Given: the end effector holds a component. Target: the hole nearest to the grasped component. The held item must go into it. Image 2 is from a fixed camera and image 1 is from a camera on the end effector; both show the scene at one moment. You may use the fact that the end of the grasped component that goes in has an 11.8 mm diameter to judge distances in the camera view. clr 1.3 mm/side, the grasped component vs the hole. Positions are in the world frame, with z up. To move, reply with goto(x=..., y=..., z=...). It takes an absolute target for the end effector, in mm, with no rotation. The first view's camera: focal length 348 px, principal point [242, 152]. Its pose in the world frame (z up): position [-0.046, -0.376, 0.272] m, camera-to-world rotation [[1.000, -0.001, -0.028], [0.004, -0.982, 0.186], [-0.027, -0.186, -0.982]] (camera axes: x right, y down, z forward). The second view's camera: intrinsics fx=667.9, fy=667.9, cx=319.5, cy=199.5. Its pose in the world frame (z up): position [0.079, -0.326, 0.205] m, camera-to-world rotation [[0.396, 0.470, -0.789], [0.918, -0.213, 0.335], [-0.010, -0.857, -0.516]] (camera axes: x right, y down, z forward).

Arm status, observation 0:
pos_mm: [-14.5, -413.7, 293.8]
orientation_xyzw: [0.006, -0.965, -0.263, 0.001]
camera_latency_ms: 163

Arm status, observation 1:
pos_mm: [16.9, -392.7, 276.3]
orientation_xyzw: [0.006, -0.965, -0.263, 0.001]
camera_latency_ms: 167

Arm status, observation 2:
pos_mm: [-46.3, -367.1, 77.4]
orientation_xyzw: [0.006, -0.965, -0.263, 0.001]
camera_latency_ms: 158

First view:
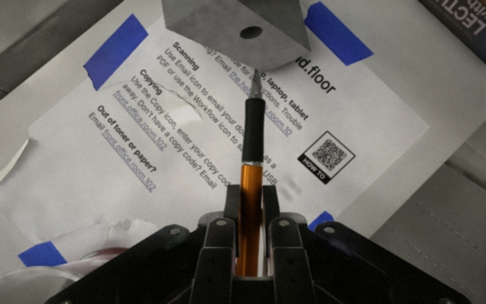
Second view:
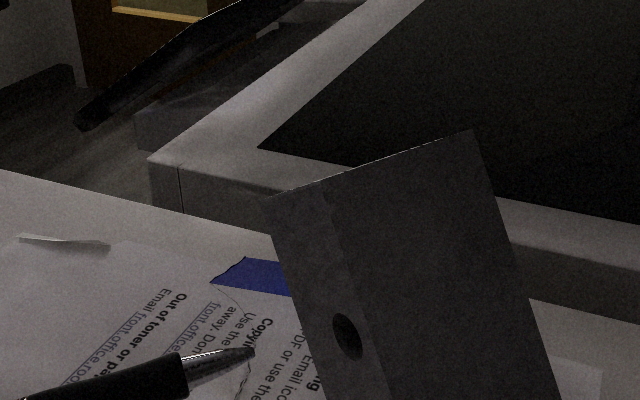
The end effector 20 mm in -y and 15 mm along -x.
goto(x=-61.3, y=-387.1, z=77.4)

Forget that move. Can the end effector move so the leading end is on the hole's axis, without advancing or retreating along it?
goto(x=-44.5, y=-366.8, z=68.9)

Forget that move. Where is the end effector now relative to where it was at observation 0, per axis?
[-31.8, 46.6, -216.4]
